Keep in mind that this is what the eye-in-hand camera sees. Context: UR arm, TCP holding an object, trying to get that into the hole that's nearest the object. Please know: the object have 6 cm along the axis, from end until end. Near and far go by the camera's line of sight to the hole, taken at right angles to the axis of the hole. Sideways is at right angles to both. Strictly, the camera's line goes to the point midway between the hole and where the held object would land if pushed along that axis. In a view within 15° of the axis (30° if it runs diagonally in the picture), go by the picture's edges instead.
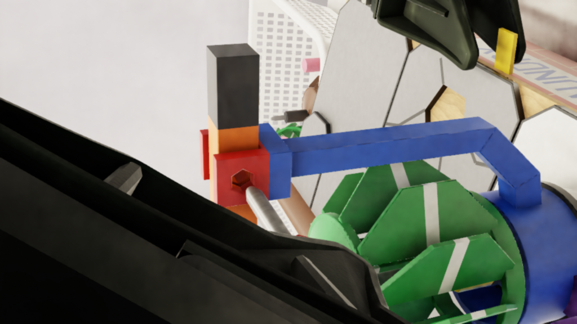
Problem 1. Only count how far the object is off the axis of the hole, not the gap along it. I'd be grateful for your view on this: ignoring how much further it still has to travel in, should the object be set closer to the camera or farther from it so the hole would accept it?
closer
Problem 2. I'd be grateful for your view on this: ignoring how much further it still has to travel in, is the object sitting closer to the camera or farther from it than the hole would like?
farther
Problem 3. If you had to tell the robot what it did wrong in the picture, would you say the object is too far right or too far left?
I'd say it's too far right.
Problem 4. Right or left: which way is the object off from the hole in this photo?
It's off to the right.
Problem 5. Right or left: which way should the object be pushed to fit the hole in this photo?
It should be pushed to the left.
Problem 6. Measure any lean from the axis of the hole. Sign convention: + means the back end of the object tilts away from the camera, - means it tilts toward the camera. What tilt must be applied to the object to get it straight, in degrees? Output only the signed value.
-10.4
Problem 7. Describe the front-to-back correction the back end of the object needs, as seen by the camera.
Leaning toward the camera
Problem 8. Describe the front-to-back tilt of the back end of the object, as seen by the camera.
Leaning away from the camera
